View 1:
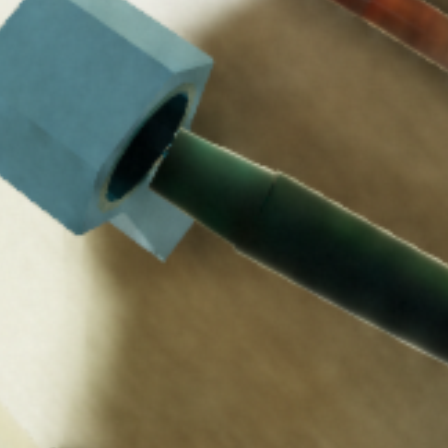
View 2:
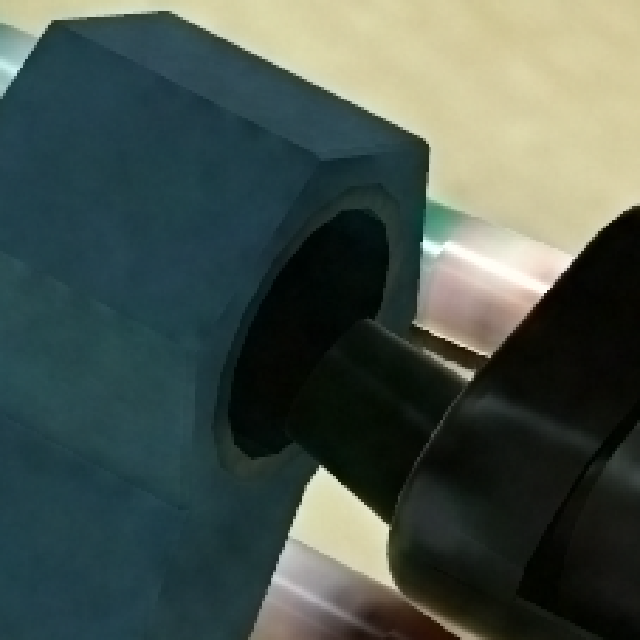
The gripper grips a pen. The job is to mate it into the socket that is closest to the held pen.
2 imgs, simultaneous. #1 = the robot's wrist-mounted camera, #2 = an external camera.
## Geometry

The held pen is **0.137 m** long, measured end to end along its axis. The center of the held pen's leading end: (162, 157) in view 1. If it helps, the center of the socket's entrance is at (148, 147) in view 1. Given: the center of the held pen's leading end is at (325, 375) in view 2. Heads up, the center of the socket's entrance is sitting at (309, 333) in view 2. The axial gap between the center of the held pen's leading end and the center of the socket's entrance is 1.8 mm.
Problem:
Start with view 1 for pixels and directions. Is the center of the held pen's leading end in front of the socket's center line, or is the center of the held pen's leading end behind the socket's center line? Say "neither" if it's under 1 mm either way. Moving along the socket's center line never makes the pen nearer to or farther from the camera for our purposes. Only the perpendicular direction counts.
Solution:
behind
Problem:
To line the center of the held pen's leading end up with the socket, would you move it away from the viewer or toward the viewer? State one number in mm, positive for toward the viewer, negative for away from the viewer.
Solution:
2
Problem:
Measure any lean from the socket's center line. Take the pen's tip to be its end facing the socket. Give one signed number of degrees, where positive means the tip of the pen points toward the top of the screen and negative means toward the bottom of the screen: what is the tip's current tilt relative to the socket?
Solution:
-6
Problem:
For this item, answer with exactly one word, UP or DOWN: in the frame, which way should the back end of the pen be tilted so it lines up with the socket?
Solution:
DOWN
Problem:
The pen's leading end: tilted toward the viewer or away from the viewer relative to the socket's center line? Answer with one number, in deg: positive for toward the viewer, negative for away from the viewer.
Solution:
13
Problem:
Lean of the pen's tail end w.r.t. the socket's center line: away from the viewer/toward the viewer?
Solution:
away
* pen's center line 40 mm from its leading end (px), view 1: (426, 304)
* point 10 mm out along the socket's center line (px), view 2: (440, 401)
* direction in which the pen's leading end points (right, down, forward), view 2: [-0.77, -0.60, 0.22]
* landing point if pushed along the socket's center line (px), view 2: (301, 362)
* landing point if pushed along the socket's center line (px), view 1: (151, 149)
